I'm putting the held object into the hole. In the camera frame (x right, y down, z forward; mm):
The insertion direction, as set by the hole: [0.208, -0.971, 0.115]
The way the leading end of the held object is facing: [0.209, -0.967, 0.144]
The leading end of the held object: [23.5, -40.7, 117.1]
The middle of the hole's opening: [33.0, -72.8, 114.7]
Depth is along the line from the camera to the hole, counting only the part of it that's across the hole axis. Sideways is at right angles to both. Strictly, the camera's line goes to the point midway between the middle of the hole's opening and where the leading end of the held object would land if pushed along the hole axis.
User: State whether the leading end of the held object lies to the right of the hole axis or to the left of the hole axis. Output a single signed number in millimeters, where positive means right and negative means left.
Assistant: -3.4

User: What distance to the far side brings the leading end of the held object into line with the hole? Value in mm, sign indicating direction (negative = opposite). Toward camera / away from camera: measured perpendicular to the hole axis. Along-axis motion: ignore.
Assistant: -5.8

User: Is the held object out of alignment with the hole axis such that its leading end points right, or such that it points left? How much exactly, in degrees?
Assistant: 0 degrees

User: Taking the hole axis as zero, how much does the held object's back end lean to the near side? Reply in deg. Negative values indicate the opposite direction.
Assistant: 2
